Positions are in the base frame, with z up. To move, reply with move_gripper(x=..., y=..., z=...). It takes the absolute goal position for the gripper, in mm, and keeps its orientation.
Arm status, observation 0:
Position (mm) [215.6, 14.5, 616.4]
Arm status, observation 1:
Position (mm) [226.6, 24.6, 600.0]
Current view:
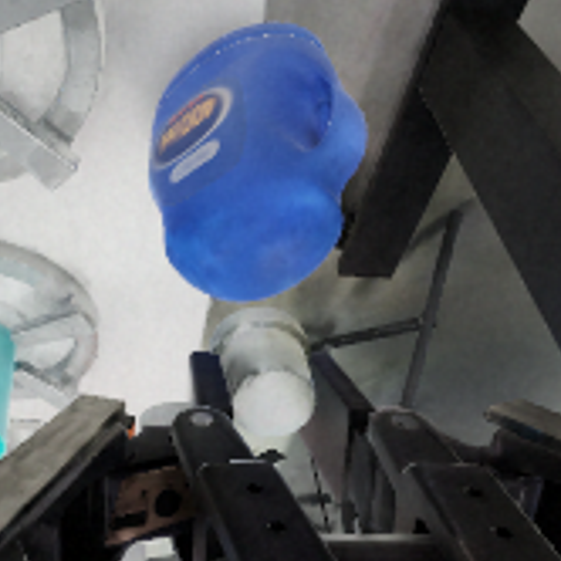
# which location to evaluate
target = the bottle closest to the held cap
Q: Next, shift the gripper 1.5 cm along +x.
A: move_gripper(x=241.6, y=24.6, z=600.0)
